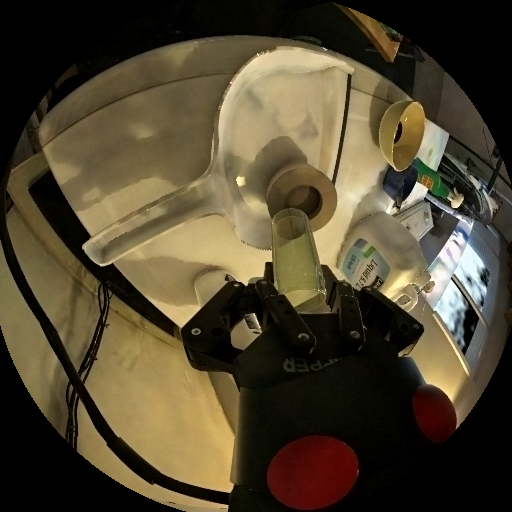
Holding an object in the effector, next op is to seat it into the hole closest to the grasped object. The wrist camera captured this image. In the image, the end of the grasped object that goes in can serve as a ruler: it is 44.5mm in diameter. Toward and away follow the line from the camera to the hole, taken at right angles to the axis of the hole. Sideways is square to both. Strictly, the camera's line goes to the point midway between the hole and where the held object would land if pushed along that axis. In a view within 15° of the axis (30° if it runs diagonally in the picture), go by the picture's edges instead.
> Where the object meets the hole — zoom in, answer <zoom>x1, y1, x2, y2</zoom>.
<zoom>210, 140, 390, 320</zoom>
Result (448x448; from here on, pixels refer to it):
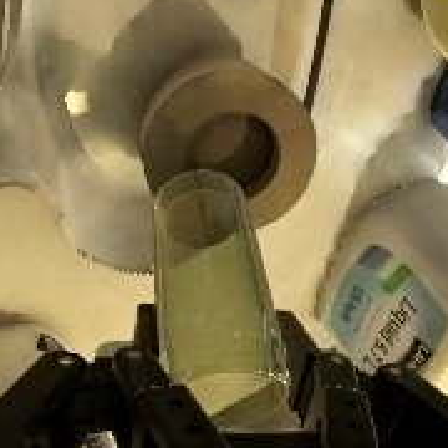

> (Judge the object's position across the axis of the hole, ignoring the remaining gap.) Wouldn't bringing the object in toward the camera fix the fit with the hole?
Yes

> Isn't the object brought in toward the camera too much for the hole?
No

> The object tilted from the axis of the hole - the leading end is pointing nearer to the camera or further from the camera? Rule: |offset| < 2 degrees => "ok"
Nearer

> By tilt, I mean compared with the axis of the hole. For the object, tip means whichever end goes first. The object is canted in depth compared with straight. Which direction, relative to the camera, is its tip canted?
Toward the camera

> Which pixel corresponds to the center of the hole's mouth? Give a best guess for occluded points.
(233, 158)

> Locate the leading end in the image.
(199, 207)

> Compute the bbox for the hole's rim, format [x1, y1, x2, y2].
[184, 111, 280, 202]

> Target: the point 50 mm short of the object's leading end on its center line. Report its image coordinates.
(211, 286)

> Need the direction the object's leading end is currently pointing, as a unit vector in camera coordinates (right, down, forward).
[0.04, -0.74, 0.67]

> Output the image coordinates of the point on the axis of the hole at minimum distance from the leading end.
(235, 162)

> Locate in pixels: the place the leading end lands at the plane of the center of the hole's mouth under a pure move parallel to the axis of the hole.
(198, 202)

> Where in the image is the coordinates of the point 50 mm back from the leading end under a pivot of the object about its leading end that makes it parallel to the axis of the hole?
(215, 269)
